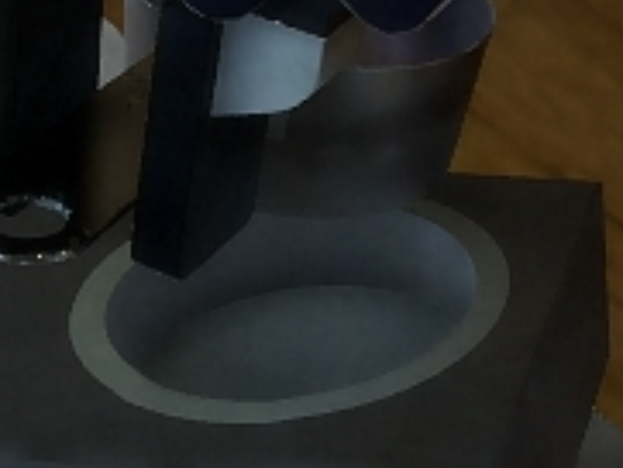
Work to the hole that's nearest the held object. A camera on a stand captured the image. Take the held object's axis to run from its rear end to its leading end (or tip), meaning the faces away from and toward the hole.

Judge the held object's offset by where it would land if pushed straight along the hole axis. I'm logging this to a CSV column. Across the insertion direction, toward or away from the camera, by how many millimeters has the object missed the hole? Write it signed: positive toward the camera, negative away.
-26.0

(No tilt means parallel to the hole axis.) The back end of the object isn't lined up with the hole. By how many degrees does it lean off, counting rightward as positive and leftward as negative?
+14°

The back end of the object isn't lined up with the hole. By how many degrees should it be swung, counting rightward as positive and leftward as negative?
-14°
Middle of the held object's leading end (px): [291, 139]
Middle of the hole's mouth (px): [292, 293]
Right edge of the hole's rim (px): [474, 268]
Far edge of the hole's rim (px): [281, 204]
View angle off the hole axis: 58°
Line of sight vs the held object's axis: 61°
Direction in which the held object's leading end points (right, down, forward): [-0.24, 0.85, 0.47]
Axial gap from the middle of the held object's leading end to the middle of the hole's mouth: 12.7 mm
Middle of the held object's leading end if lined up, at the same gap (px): [282, 222]
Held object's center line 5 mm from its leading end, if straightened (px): [287, 111]
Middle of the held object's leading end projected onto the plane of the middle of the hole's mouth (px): [300, 207]
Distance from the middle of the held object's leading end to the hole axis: 26.2 mm
